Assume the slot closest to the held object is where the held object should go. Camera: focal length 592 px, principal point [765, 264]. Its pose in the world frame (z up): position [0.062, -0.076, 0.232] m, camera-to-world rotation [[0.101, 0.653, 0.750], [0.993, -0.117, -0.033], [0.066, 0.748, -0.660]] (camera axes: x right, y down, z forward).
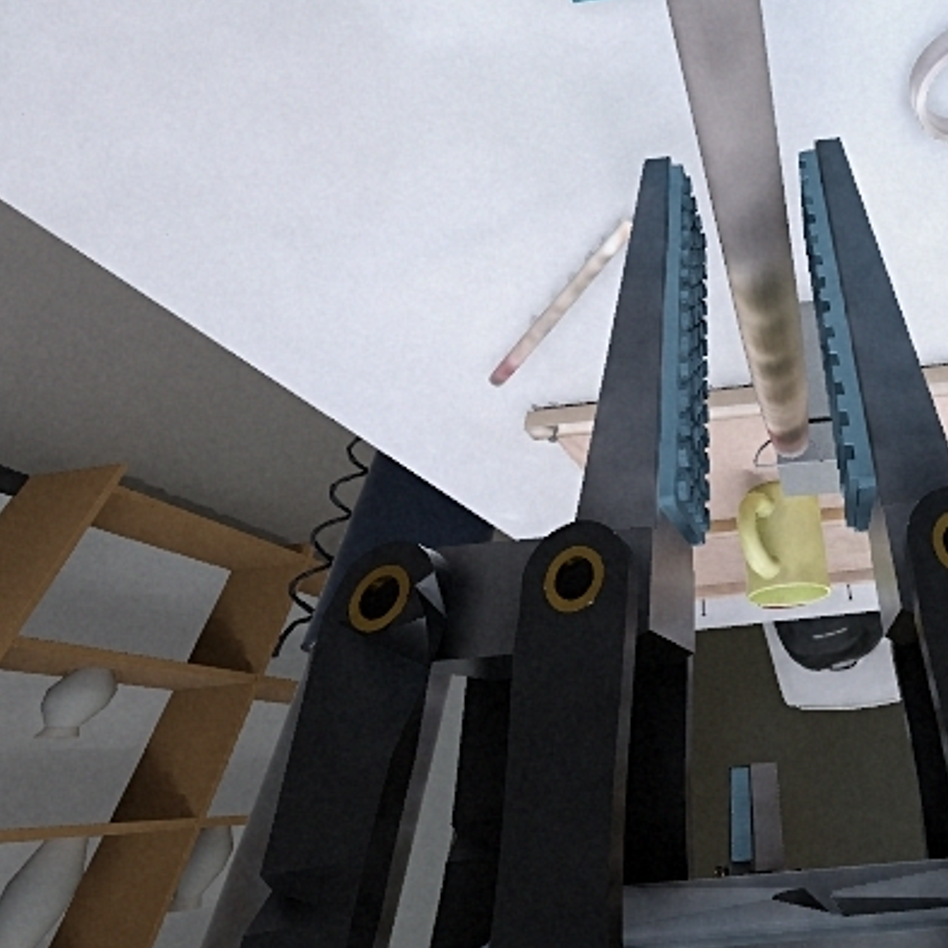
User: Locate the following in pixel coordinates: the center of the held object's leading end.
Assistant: [790, 463]
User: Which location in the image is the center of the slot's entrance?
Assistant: [825, 419]
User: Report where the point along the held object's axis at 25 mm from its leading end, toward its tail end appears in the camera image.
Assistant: [788, 452]
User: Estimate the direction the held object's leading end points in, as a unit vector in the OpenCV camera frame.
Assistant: [0.08, 0.50, 0.86]
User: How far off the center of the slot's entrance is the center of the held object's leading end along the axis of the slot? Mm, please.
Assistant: Hard to tell from this far: probably 0 to 13 mm. A closer look would settle it.
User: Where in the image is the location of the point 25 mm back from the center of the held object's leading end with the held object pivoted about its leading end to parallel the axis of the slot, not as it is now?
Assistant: [786, 443]
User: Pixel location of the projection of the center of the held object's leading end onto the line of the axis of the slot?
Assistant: [825, 418]
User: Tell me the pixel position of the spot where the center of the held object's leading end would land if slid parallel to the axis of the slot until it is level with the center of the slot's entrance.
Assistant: [790, 464]
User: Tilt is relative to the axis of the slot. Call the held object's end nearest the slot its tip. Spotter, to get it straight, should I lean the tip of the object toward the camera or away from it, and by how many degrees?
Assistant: Toward the camera, 11°
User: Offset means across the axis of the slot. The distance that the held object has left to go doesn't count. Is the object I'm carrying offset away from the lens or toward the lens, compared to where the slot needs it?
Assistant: It's offset toward the lens.
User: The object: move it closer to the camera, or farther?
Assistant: Farther
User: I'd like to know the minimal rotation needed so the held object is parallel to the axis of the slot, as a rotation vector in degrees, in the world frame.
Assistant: [0, -11, 0]
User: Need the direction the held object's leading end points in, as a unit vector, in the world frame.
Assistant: [0.98, -0.01, -0.19]
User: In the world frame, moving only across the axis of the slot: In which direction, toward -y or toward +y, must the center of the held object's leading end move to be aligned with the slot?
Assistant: +y
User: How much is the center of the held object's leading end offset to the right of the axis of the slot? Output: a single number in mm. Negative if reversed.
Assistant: -21.2
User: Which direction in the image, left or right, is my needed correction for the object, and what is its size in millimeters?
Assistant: Right, 21.2 mm
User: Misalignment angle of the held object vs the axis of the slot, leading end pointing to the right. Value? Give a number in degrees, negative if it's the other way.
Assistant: -1
